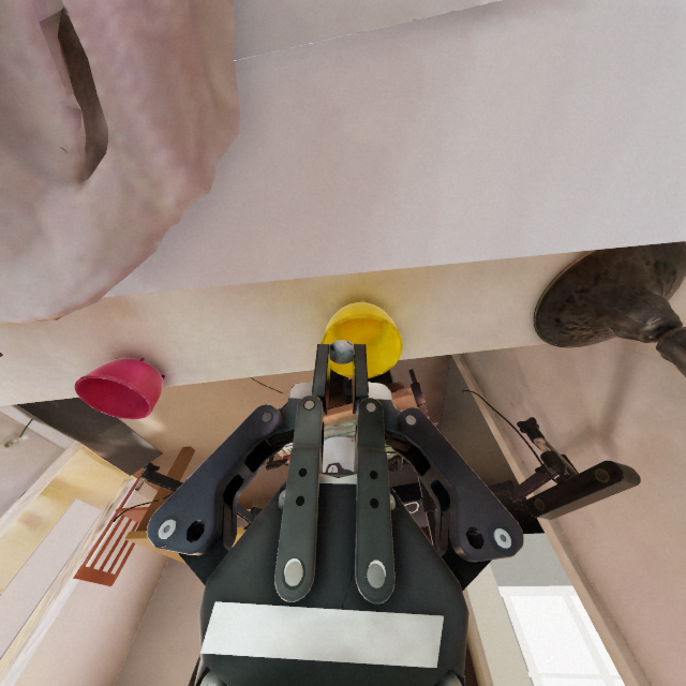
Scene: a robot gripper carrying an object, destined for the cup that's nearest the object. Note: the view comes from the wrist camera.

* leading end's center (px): (342, 348)
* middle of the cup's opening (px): (361, 350)
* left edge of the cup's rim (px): (323, 351)
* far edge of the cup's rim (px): (361, 376)
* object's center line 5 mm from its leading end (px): (342, 354)
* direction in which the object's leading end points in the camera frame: [0.02, -0.67, 0.74]
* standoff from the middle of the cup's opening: 12.0 mm
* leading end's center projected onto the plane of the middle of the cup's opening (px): (342, 337)

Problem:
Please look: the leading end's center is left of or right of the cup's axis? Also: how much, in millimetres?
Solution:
13.0 mm left

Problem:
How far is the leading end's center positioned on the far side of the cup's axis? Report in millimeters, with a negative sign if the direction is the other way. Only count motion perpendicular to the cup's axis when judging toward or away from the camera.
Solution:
-11.9
